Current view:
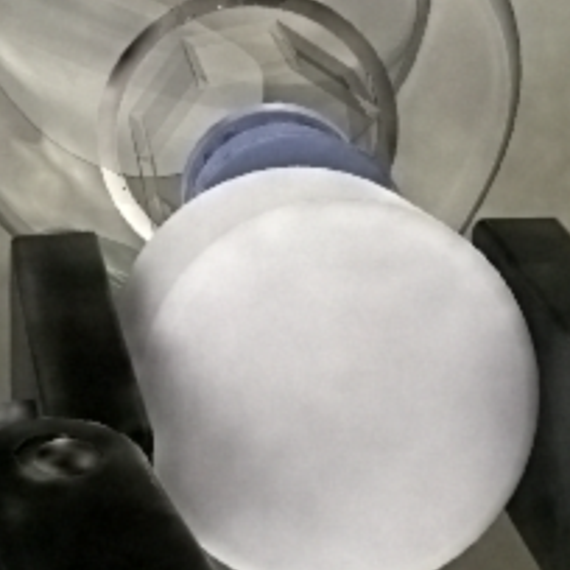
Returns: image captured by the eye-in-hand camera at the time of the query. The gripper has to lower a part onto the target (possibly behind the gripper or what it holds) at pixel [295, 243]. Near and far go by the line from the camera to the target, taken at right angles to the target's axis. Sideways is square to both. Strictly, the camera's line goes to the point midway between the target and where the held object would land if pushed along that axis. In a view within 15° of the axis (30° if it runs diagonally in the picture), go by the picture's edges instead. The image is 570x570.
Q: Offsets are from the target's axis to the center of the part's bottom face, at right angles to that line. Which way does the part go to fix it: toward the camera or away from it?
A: Toward the camera, 5 mm.

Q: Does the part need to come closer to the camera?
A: Yes.

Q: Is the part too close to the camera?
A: No.

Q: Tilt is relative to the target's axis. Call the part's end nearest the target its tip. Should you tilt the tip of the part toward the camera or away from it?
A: toward

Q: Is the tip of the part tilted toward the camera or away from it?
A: away

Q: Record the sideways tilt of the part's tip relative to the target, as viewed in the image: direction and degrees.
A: Left, 7°

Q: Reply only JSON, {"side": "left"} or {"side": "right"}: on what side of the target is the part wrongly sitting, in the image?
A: {"side": "left"}

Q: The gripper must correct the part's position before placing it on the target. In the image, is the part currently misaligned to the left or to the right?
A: To the left
